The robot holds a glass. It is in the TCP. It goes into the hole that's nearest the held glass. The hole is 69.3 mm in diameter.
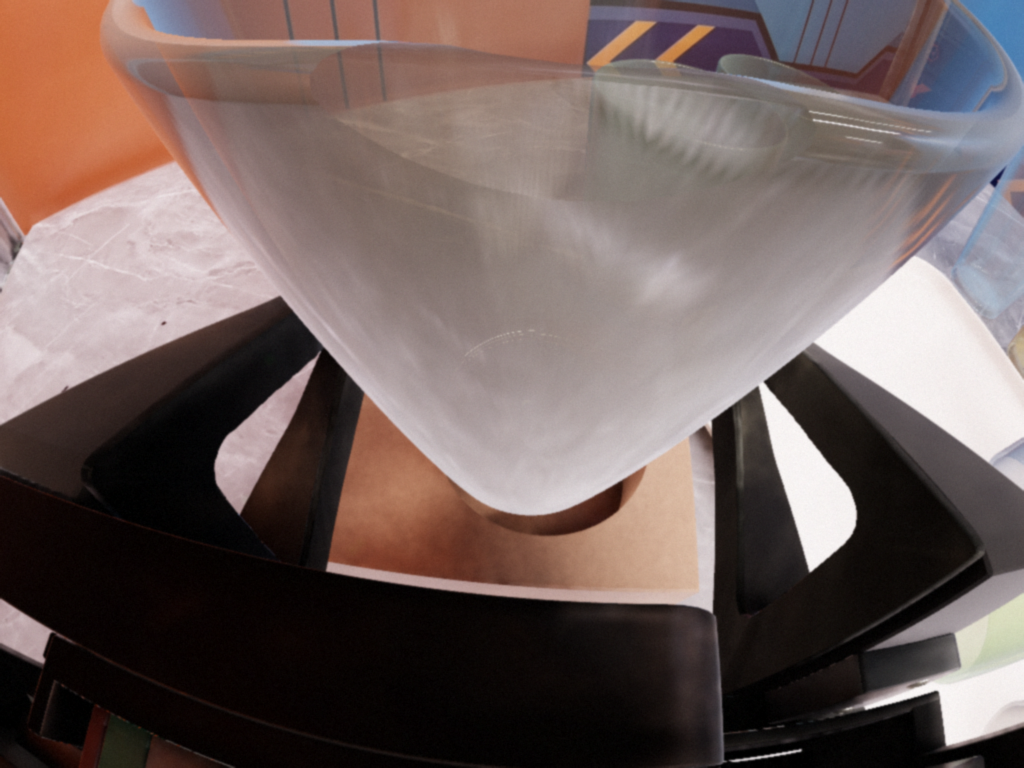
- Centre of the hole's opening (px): (544, 431)
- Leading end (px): (530, 421)
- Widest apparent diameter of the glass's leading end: 189 px
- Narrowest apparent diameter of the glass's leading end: 177 px
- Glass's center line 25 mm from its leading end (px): (534, 388)
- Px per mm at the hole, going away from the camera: 2.7
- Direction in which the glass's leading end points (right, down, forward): [-0.01, 0.41, 0.91]
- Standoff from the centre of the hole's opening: 6.4 mm
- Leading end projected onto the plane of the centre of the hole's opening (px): (529, 430)
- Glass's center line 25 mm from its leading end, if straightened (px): (537, 375)
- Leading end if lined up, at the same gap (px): (546, 422)
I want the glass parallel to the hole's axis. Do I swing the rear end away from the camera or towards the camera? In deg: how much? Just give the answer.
9° away
